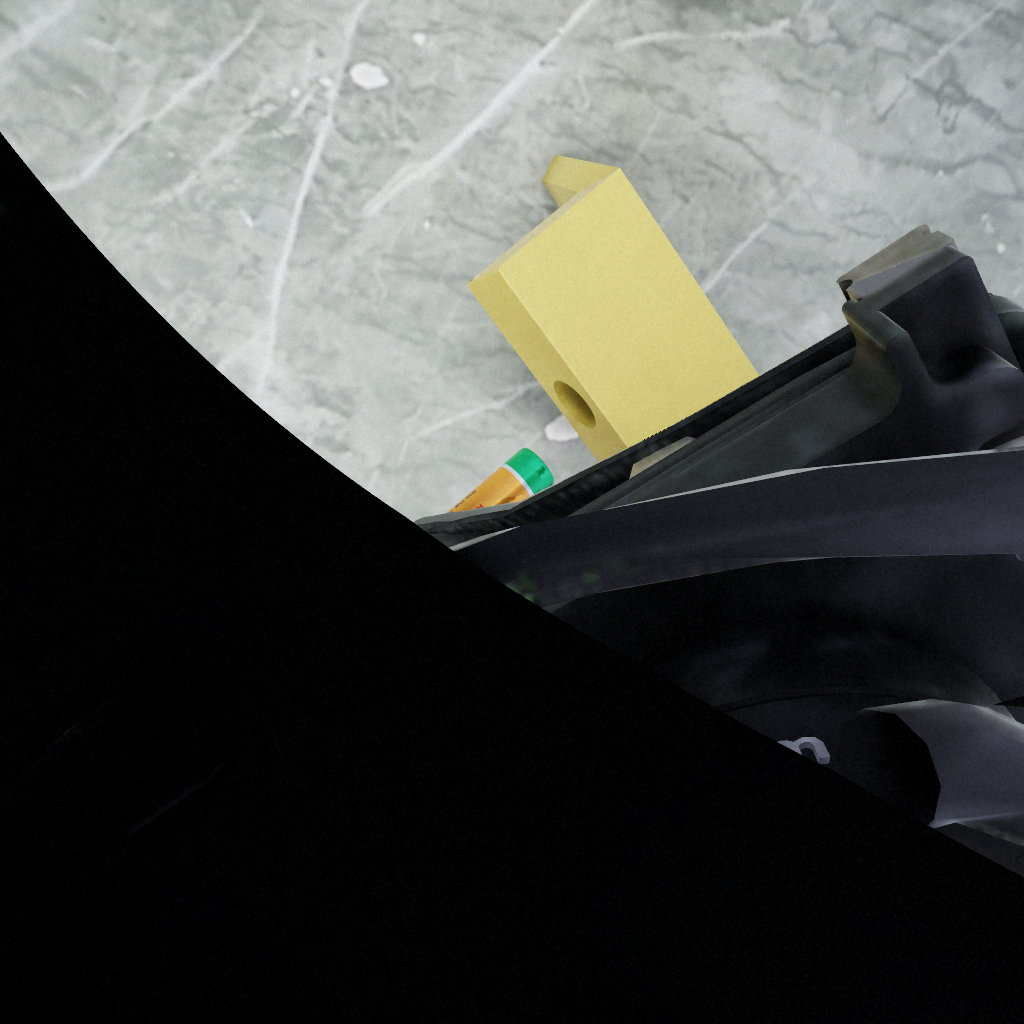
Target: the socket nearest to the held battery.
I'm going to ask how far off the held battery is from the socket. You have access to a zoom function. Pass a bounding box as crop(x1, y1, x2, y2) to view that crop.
crop(430, 330, 670, 570)
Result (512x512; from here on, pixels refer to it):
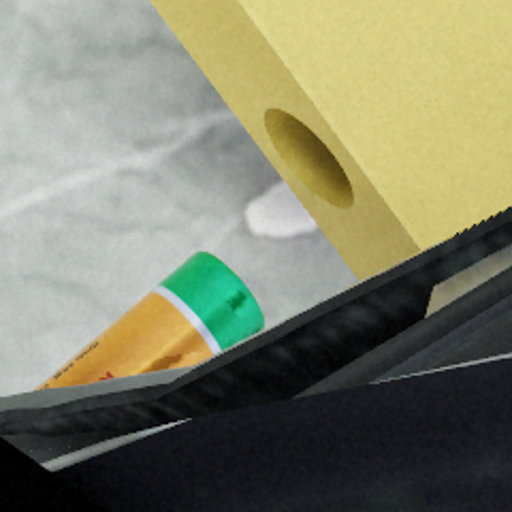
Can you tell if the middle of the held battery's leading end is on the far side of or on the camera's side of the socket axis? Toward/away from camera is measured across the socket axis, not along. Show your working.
Leading end at (240, 281), socket at (308, 158)
Gap along the axis ≈ 16.3 mm
Pushed straight in, it lands at (359, 176)
Its miss has a component of 26.4 px towards the camera
Scale that way ≈ 3.3 px/mm
Offset = 26.4 / 3.3 = 8.0 mm
Answer: Camera's side
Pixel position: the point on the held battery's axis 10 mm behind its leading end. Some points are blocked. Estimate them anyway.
(165, 346)
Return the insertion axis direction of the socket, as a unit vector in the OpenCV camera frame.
[0.73, -0.65, 0.21]
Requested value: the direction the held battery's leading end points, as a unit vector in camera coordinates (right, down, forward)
[0.74, -0.64, 0.20]
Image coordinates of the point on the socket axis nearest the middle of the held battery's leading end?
(193, 259)
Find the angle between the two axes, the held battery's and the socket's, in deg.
1 degree
